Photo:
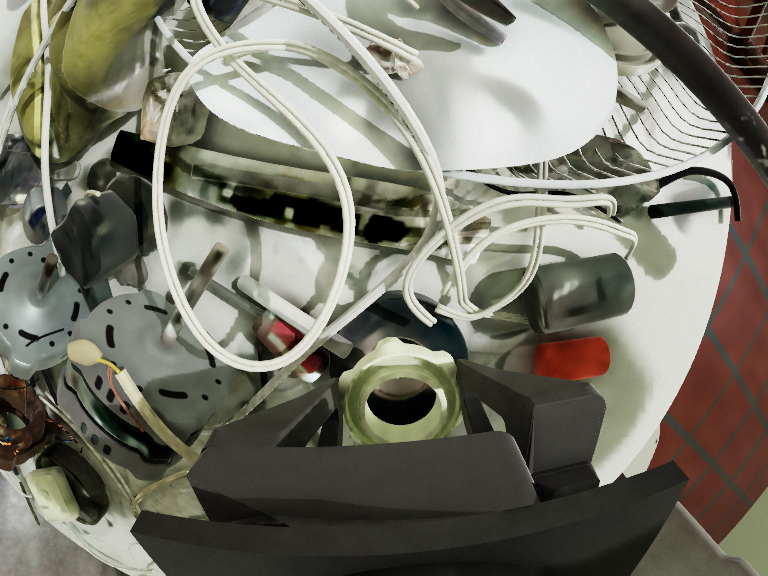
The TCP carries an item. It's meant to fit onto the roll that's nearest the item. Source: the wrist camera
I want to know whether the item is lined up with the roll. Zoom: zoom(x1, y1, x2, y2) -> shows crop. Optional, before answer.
zoom(260, 220, 550, 510)
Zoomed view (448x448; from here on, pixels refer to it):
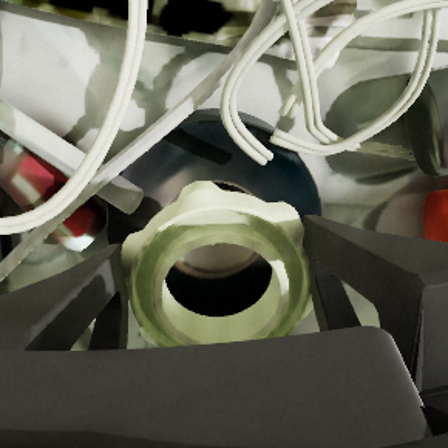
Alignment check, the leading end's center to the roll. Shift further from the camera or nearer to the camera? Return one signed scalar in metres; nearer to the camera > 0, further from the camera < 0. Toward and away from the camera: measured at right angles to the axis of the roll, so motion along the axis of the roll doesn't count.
-0.0053
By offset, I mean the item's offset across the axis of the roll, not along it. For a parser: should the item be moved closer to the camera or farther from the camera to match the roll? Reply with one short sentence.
It should be moved farther from the camera.
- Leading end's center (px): (218, 270)
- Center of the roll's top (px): (215, 228)
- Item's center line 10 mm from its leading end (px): (220, 288)
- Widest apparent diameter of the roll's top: 218 px
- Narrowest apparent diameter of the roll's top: 198 px
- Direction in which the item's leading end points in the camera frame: [0.00, -0.20, 0.98]
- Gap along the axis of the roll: 0.0428 m
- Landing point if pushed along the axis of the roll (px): (213, 214)
